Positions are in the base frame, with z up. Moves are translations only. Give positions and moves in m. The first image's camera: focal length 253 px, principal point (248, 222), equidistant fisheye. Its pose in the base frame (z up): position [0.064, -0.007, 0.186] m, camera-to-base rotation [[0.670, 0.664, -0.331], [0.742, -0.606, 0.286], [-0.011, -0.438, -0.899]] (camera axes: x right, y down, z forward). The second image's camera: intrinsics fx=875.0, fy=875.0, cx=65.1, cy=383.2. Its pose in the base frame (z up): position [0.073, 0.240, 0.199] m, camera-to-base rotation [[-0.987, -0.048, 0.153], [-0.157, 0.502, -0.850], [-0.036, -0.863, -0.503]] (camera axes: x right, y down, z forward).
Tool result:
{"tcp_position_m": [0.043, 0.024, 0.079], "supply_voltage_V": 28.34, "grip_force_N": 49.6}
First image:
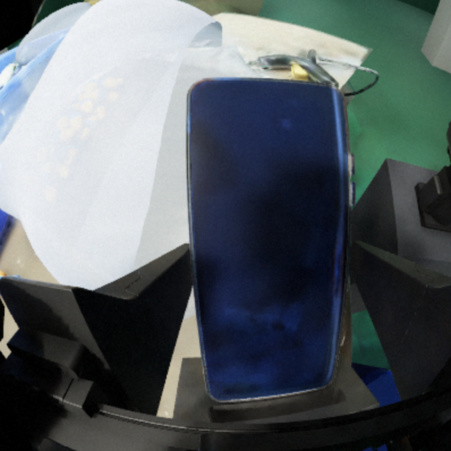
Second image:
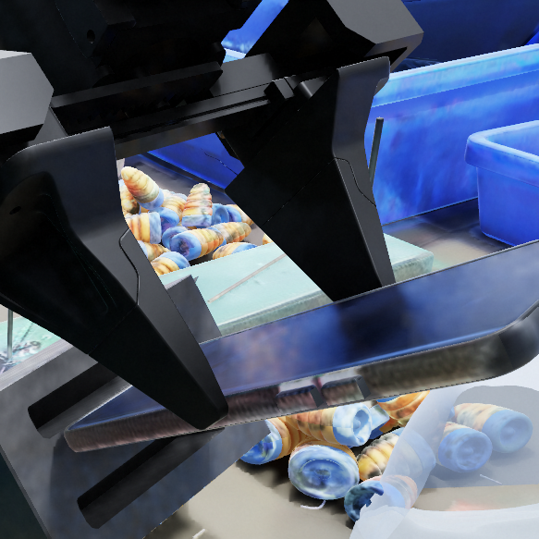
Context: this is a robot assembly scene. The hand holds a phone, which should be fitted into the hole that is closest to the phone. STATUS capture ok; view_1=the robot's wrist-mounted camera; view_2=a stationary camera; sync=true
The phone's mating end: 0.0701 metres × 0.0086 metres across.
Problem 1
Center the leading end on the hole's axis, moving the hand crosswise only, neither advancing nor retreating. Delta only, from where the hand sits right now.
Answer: [0.006, -0.001, 0.008]
